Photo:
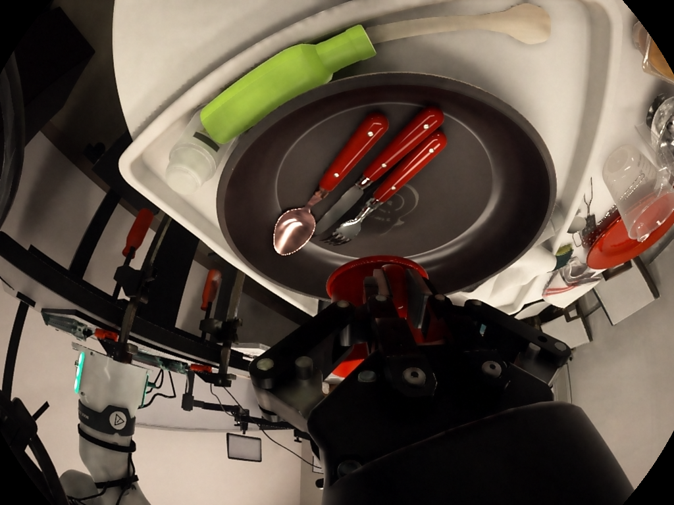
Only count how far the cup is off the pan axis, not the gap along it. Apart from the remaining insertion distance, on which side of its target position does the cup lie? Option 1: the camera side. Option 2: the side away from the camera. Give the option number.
2
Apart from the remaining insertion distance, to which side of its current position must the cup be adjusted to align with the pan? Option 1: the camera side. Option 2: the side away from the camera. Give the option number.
1
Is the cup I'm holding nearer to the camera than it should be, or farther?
It's farther than it should be.
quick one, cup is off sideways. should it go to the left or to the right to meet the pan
to the right
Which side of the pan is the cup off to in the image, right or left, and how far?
Left, 15.1 mm
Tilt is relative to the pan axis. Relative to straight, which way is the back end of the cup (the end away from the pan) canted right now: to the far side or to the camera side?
Camera side
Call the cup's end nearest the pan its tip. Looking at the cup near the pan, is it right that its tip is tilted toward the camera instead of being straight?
No
